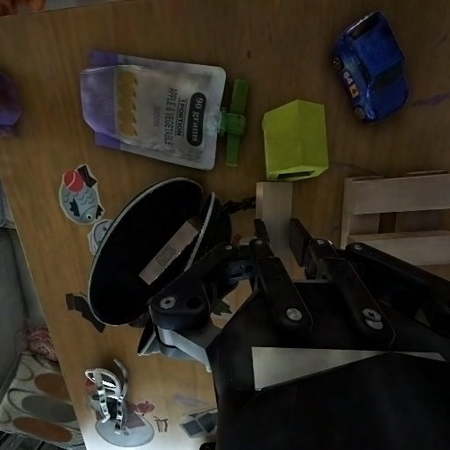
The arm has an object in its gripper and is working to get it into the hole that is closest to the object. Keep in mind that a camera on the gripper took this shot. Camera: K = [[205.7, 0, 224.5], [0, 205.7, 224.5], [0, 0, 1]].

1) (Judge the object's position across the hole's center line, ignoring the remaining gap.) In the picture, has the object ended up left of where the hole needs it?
Yes
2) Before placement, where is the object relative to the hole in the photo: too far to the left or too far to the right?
It's too far to the left.
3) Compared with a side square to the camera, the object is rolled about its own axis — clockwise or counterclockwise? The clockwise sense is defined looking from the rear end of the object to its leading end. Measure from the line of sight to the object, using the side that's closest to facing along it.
clockwise
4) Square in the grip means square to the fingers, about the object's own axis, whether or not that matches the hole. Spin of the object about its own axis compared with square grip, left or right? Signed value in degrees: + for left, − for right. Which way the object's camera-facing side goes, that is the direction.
-15
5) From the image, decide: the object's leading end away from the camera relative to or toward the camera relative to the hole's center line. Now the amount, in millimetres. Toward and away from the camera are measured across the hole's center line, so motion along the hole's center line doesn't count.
Can't tell exactly from this view: somewhere between 6.0 mm toward and 8.0 mm away. I'd look again from closer, or from another side.
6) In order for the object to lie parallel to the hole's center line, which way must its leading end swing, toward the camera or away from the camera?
away
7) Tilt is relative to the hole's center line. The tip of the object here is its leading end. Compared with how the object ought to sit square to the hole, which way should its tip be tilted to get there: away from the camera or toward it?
Away from the camera
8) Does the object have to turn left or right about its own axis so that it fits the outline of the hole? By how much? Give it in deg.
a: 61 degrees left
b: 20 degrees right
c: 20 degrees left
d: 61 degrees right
c
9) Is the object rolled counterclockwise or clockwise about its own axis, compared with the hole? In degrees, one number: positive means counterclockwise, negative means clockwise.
-20
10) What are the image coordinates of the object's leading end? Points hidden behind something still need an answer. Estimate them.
(274, 182)
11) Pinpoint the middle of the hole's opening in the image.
(295, 174)
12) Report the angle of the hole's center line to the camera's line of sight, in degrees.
77 degrees
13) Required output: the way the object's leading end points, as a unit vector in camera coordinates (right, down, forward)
[0.00, -0.99, -0.16]
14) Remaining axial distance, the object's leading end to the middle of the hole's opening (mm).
2.7 mm
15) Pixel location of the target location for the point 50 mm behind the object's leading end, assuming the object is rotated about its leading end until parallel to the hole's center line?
(278, 245)
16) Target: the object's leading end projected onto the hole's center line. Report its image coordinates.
(295, 178)
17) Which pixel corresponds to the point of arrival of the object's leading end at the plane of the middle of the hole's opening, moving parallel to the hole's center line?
(273, 178)
